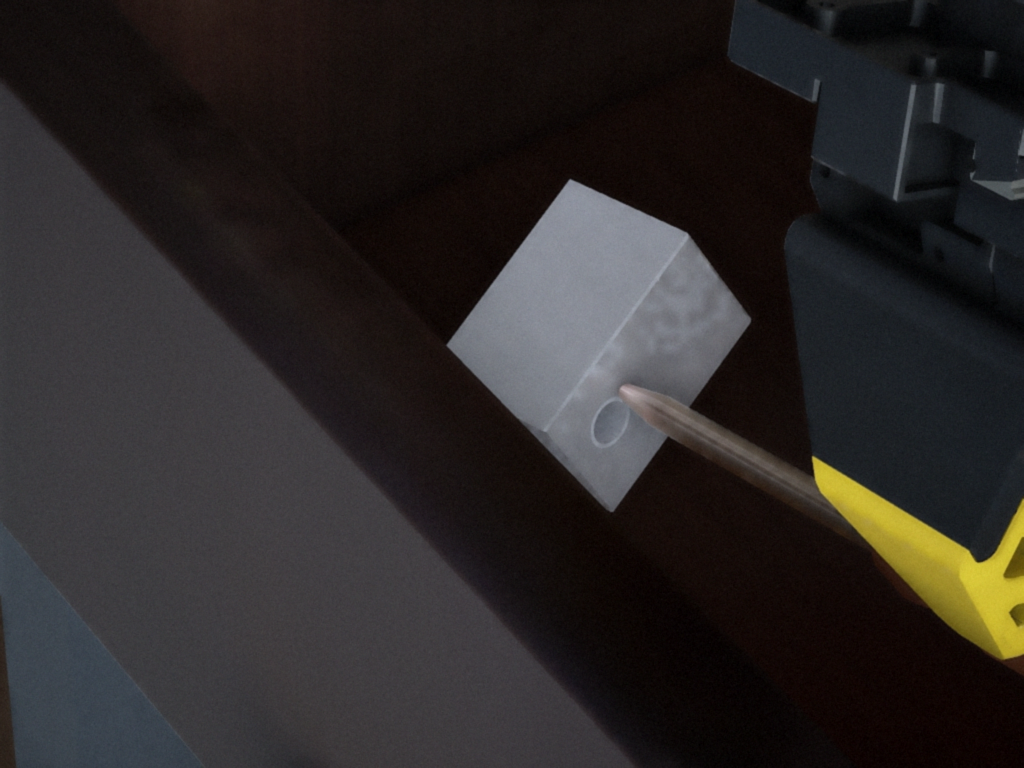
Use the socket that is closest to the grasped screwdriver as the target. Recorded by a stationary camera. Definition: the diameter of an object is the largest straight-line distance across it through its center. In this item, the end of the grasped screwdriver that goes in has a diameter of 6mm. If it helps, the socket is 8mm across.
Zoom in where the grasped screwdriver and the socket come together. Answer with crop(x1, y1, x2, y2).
crop(490, 260, 730, 500)
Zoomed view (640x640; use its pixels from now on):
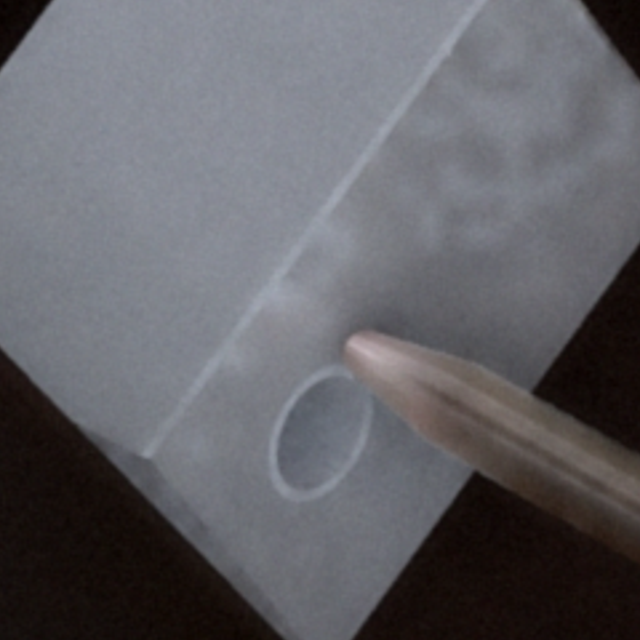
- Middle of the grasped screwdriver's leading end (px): [360, 351]
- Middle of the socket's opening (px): [320, 433]
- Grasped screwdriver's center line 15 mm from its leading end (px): [503, 432]
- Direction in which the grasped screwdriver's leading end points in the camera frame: [-0.59, -0.34, 0.73]
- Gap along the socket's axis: 0.2 cm
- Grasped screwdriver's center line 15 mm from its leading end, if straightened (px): [527, 434]
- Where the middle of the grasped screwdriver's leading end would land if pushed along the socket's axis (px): [341, 342]
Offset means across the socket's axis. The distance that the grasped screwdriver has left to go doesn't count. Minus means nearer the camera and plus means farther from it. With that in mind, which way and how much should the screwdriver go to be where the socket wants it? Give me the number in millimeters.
+2 mm
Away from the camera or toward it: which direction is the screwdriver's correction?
Away from the camera.
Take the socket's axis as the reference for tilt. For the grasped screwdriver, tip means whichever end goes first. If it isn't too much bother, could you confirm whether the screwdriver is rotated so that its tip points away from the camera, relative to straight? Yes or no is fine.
Yes
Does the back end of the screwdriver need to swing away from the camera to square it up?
Yes
